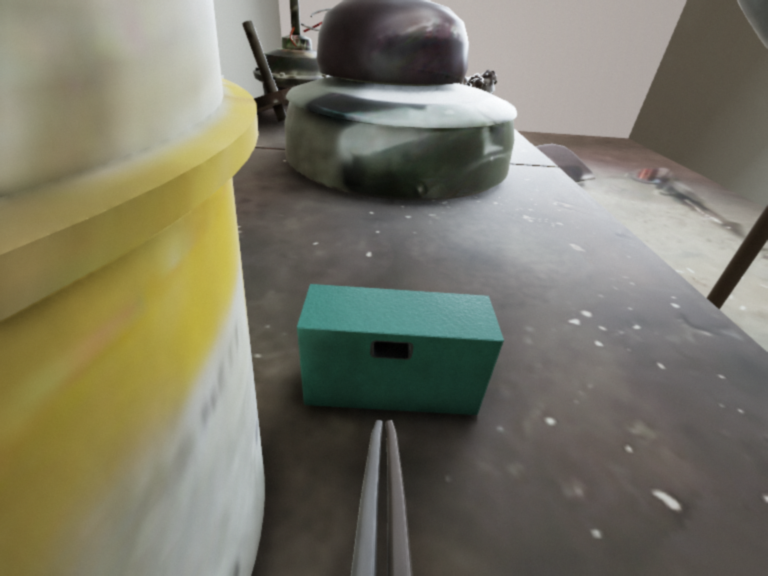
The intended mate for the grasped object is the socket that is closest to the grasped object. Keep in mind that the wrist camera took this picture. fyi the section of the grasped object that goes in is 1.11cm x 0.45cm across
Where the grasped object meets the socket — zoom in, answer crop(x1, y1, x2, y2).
crop(200, 236, 540, 576)
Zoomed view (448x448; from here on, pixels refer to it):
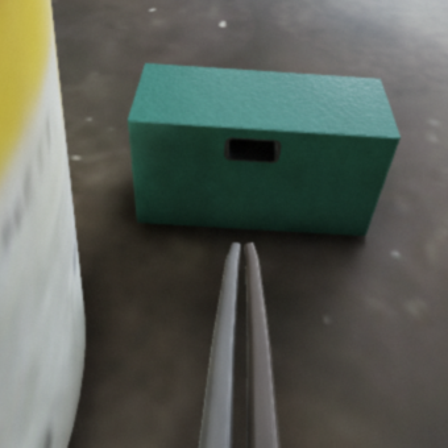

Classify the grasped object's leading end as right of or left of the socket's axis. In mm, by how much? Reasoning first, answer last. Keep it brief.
Leading end at (242, 244), socket at (252, 150)
Gap along the axis ≈ 34.2 mm
Pushed straight in, it lands at (244, 147)
Its miss has a component of 7.7 px left
Scale that way ≈ 3.25 px/mm
Offset = 7.7 / 3.25 = 2.4 mm
=> left, 2.4 mm

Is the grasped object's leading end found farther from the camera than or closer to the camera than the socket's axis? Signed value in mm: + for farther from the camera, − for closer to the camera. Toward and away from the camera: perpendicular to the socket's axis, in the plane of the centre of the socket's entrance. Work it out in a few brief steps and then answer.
Leading end at (242, 244), socket at (252, 150)
Gap along the axis ≈ 34.2 mm
Pushed straight in, it lands at (244, 147)
Its miss has a component of 3.1 px closer to the camera
Scale that way ≈ 2.32 px/mm
Offset = 3.1 / 2.32 = 1.3 mm
=> -1.3
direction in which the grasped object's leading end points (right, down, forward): [0.01, -0.60, 0.80]
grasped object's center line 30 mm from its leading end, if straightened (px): (239, 374)
